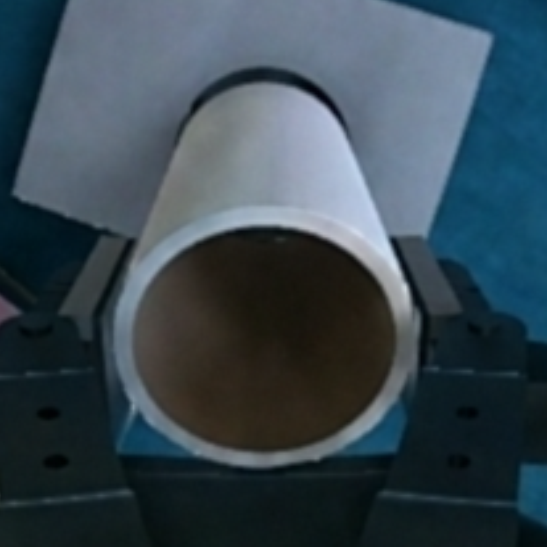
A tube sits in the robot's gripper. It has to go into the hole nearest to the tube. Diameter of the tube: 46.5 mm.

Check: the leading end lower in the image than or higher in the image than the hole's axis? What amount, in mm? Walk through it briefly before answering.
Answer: Leading end at [263, 170], hole at [262, 155]
Gap along the axis ≈ 4.7 mm
Pushed straight in, it lands at [263, 166]
Its miss has a component of 11.4 px toward the bottom of the picture
Scale that way ≈ 3.67 px/mm
Offset = 11.4 / 3.67 = 3.1 mm
Answer: Lower, 3.1 mm

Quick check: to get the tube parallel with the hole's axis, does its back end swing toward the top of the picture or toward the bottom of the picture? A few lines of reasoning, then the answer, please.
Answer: Leading end at [263, 170]
50 mm back along its center line: [263, 239]
If it were straight, that would be at [263, 221]
The difference has a component of 18.2 px toward the bottom of the picture
At about 4.7 px/mm, that's 18.2 / 4.7 = 3.9 mm
Its back end leans asin(3.9 / 50) = 4° that way, so its leading end points toward the top of the picture
Answer: Up

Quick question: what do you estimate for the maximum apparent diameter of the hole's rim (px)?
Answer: 177 px

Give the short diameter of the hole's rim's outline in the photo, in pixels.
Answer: 173 px

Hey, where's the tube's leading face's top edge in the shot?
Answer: [263, 83]

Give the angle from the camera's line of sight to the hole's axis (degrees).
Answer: 11°

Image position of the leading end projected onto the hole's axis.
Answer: [262, 158]
